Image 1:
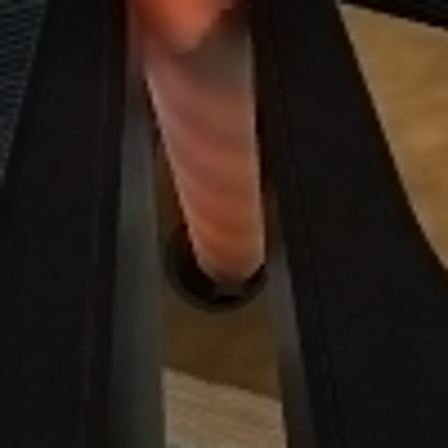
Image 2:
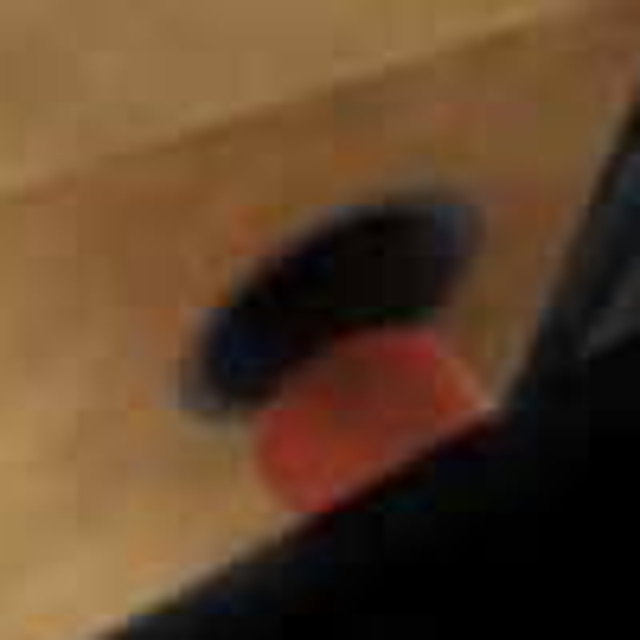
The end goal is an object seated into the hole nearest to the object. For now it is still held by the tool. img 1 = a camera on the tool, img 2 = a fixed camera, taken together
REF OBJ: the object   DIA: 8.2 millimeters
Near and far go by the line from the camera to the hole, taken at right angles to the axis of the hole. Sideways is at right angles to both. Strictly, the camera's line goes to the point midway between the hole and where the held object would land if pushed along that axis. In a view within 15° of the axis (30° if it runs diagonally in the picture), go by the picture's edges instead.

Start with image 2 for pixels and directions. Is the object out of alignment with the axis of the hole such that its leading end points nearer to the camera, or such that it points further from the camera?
Further
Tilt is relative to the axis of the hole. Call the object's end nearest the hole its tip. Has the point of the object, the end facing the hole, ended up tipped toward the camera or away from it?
Away from it
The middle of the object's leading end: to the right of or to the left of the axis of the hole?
Left
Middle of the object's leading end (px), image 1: (230, 247)
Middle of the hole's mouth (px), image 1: (218, 259)
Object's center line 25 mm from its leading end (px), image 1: (225, 214)
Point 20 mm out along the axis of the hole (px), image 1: (211, 210)
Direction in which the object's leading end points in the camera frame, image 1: [-0.04, 0.29, 0.96]
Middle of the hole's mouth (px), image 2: (329, 309)
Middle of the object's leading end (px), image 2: (346, 409)
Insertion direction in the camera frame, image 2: [-0.42, -0.72, 0.56]
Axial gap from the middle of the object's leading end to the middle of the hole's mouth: 3.6 mm
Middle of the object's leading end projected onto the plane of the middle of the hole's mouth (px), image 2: (294, 332)
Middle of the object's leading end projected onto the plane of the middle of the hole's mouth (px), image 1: (231, 255)
